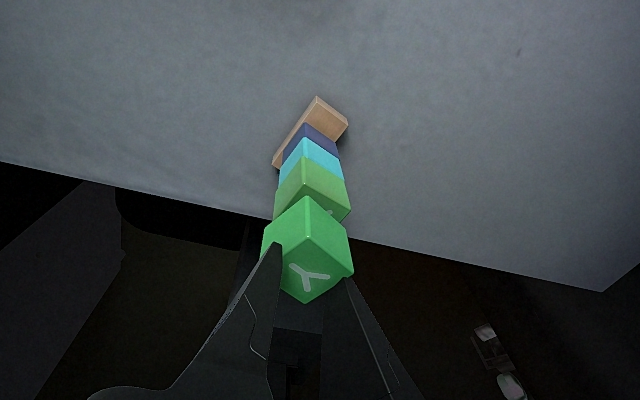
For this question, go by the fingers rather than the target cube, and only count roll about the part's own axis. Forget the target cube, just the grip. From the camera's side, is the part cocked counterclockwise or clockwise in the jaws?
clockwise

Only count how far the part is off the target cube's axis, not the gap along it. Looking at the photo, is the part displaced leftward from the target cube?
Yes

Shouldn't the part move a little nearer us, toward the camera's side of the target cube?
Yes

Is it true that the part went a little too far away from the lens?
Yes

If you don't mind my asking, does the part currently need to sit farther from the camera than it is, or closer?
closer

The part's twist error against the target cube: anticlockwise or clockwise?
The twist error is clockwise.

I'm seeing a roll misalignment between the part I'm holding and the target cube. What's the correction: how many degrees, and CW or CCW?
13° CCW
